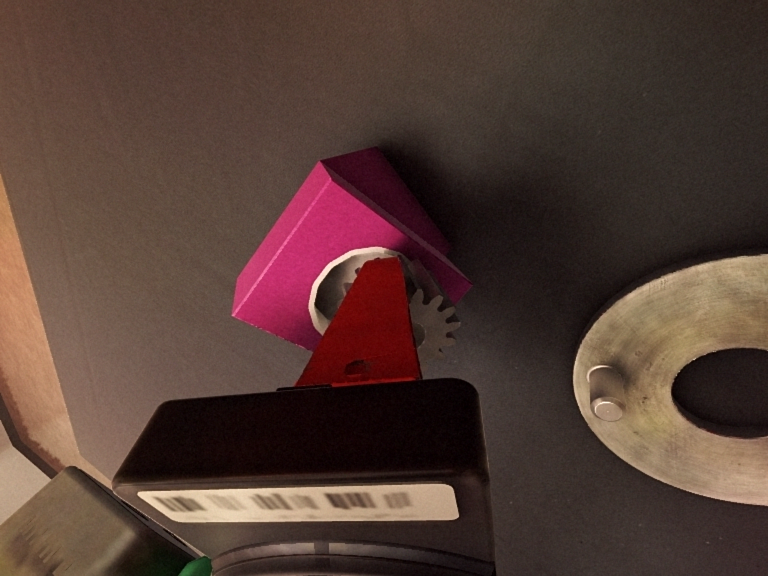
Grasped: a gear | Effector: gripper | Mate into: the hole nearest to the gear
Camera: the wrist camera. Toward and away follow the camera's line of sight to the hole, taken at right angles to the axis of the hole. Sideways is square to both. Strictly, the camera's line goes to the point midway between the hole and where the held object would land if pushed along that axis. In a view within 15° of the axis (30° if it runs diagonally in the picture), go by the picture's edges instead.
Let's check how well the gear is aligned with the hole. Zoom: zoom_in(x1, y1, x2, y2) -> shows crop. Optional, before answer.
zoom_in(250, 150, 510, 410)
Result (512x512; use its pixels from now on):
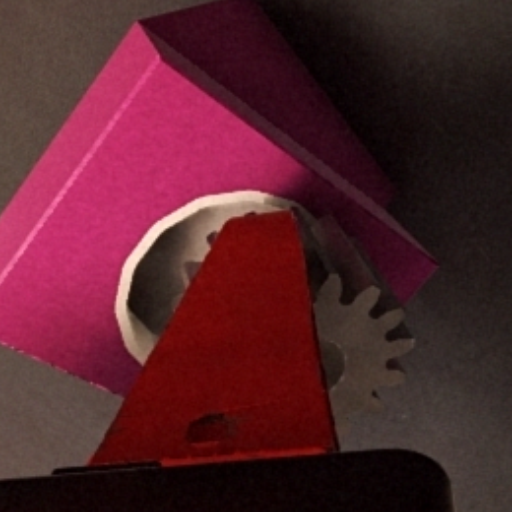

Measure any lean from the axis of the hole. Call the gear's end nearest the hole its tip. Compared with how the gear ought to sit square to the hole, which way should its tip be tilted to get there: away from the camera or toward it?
Away from the camera

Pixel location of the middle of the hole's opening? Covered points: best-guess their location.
(233, 298)

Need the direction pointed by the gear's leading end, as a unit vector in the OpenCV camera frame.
[-0.25, -0.54, 0.80]

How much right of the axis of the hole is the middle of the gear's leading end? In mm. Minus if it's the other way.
7.8

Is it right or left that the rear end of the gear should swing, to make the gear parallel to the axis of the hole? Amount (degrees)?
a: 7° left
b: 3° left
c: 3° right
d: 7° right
c

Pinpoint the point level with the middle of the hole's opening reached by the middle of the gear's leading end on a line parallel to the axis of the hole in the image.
(265, 283)

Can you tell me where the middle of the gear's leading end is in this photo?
(271, 293)
